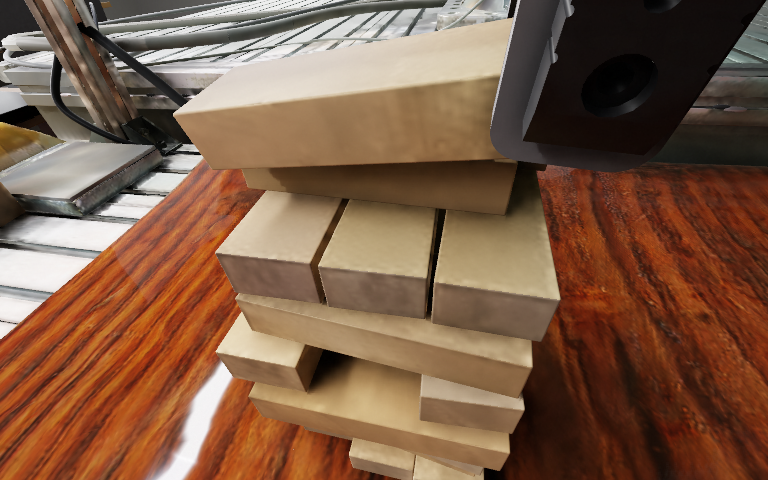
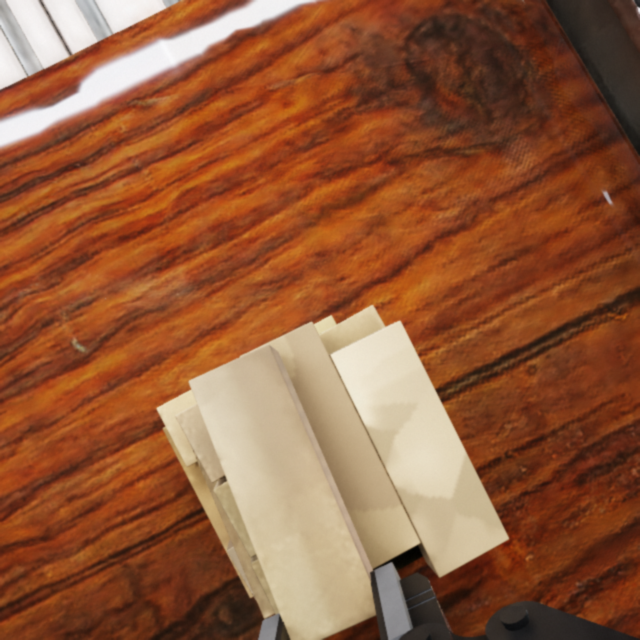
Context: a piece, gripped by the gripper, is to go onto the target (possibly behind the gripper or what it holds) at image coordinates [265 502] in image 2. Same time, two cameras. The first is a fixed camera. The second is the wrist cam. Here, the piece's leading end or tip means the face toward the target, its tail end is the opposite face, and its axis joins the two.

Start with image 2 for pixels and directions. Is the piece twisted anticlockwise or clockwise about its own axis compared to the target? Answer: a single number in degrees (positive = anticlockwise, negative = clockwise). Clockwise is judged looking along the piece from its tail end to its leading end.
0.2
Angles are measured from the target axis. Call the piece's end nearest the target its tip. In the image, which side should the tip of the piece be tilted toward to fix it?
Left
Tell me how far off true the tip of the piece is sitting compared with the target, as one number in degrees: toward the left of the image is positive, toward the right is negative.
-10.9°
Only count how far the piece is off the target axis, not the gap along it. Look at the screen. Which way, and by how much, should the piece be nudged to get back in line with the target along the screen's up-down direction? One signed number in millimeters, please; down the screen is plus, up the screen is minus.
+9.0 mm
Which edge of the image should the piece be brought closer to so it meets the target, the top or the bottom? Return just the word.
bottom
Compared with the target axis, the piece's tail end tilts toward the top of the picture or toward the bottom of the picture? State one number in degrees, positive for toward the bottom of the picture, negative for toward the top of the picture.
-4.5
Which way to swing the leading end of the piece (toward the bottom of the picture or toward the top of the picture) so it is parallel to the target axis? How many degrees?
4.5° up
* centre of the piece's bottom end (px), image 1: (366, 133)
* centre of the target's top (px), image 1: (380, 235)
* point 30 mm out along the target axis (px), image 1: (371, 112)
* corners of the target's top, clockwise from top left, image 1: (350, 200), (441, 212), (420, 283), (309, 262)
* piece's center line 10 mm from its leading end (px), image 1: (353, 90)
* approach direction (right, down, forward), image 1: [0.05, 0.76, 0.65]
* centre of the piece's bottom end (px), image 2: (289, 485)
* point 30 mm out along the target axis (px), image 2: (264, 526)
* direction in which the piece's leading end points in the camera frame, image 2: [0.10, 0.18, 0.98]
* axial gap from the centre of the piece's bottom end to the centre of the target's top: 21.1 mm
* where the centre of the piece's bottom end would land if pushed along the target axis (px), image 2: (287, 473)
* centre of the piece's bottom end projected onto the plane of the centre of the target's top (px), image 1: (372, 208)
